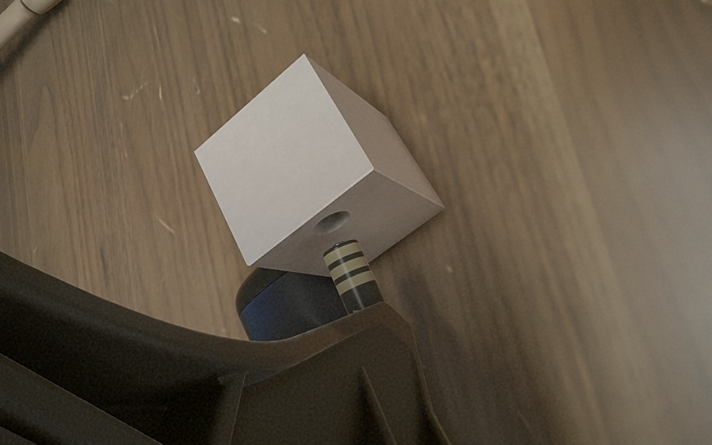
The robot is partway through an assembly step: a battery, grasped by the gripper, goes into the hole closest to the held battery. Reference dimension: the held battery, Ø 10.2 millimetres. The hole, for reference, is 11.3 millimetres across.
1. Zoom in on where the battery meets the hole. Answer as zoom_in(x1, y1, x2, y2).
zoom_in(230, 170, 390, 330)
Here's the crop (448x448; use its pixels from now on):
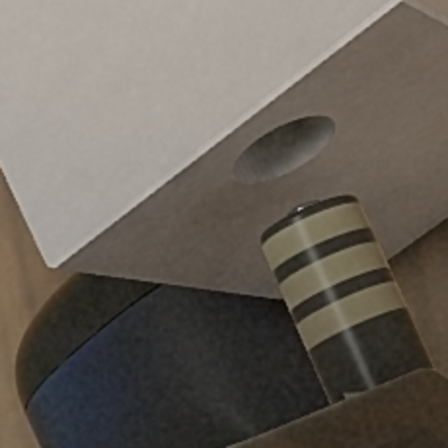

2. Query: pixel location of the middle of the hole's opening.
(284, 150)

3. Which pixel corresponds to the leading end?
(303, 207)

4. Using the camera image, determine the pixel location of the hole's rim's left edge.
(233, 177)

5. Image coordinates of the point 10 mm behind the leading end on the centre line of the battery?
(345, 302)

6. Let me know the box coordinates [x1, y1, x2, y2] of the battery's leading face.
[253, 183, 352, 230]

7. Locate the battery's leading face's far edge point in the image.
(308, 215)

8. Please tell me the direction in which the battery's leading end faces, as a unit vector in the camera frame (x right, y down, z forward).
[-0.40, -0.89, 0.22]

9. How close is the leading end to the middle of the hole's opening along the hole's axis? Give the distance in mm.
7.4 mm

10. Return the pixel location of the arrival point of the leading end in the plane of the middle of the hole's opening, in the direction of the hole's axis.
(268, 144)

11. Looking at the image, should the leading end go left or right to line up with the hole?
right

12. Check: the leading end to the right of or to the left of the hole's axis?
left

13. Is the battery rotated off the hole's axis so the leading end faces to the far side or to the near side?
near side

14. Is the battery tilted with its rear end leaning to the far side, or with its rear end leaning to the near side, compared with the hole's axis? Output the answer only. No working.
far side

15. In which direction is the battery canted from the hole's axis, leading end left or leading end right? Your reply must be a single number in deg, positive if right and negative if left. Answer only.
5

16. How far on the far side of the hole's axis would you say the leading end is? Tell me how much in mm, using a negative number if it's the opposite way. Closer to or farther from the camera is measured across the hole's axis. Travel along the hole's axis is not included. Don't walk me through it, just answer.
-3.1

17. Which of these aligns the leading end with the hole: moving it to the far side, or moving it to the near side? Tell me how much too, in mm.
3.1 mm to the far side
